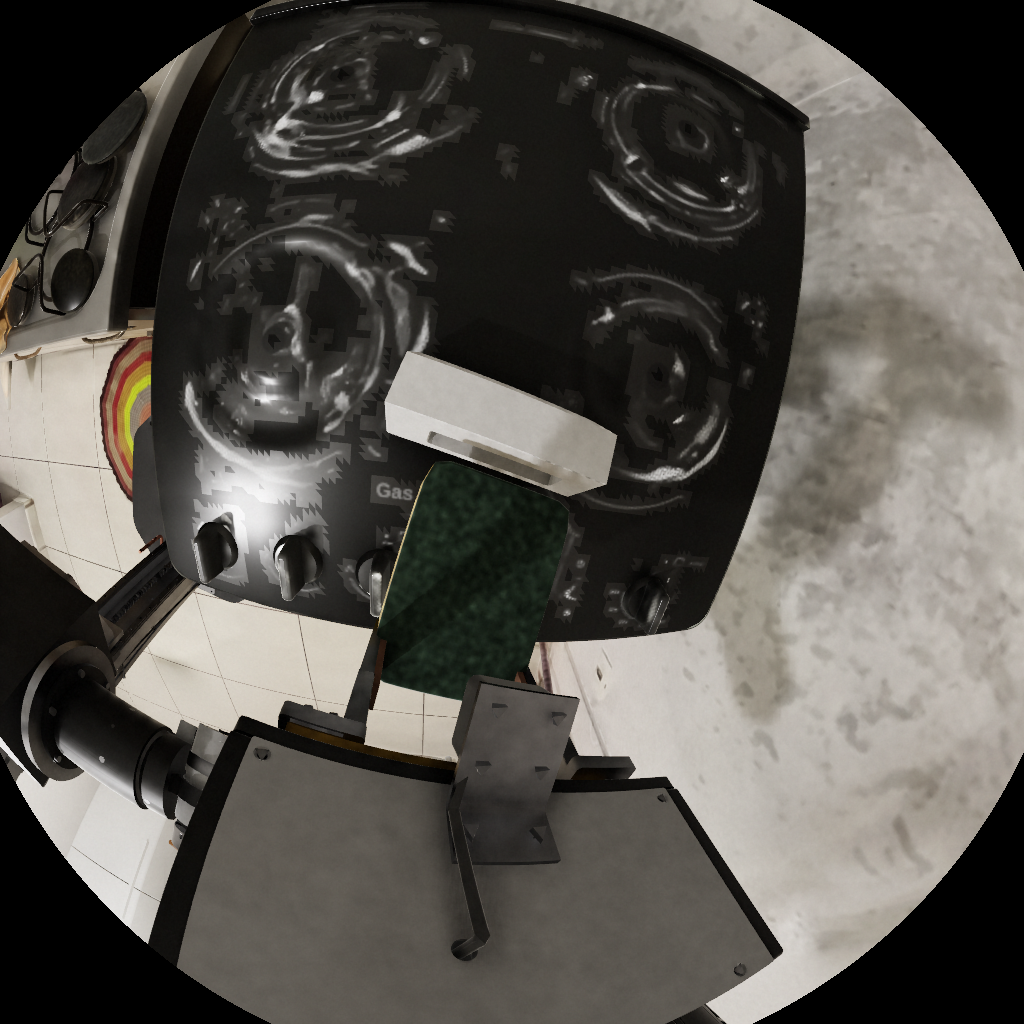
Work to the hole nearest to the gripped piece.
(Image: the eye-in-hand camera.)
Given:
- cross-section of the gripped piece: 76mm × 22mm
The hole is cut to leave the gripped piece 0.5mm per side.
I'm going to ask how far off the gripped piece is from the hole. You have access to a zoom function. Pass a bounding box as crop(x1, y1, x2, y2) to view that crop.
crop(290, 350, 720, 780)
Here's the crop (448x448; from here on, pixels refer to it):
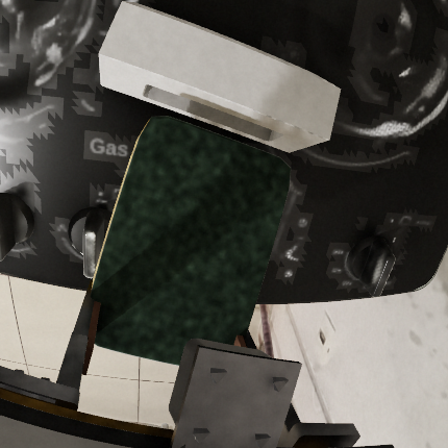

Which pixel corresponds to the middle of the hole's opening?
(212, 114)

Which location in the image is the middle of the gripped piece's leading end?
(221, 138)

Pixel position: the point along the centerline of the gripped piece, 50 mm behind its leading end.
(190, 238)

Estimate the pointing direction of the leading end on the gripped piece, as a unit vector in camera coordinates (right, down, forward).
[0.28, -0.94, 0.17]

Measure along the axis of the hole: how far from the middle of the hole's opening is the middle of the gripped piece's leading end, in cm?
1.5 cm

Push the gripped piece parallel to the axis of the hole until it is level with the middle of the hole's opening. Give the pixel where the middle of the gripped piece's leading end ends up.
(229, 110)

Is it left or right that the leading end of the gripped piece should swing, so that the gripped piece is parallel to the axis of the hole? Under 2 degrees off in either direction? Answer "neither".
neither

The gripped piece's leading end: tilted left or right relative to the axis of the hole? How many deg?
0 degrees

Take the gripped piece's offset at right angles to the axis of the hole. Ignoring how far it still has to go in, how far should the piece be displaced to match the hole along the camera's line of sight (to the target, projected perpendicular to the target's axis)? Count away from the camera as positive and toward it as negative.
+15 mm

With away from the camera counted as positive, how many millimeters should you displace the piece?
15 mm

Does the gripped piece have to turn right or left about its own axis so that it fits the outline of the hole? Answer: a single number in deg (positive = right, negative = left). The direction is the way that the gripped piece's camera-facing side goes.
-1

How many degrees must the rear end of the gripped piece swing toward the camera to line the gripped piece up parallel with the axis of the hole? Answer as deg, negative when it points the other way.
1

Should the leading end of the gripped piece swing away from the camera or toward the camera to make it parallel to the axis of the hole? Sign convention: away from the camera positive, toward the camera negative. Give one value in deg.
1
